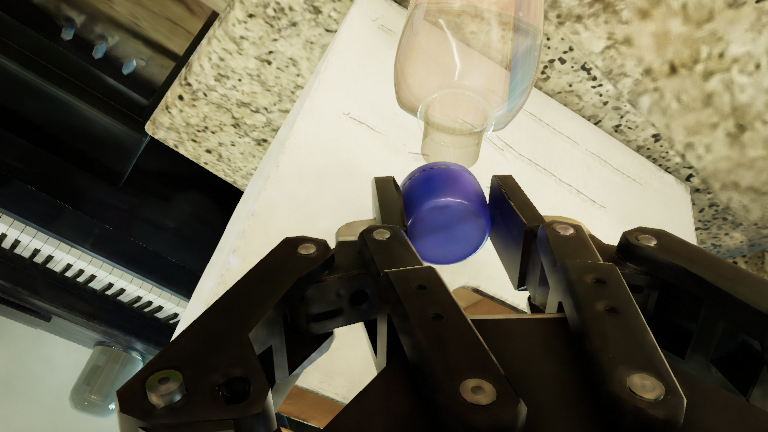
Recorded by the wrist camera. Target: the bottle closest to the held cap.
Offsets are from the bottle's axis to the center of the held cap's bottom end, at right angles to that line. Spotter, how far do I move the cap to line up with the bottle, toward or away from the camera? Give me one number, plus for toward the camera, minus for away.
-6 mm

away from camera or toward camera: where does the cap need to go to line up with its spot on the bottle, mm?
away from camera, 6 mm

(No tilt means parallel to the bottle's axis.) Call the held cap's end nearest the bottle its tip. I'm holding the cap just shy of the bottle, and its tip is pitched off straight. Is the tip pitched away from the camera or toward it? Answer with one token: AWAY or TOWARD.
AWAY

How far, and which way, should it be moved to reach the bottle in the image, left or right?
2 mm right

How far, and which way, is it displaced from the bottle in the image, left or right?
2 mm left

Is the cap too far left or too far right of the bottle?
left

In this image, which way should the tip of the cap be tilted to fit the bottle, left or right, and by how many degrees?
Right, 14 degrees

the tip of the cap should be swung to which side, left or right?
right

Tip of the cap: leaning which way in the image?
Left
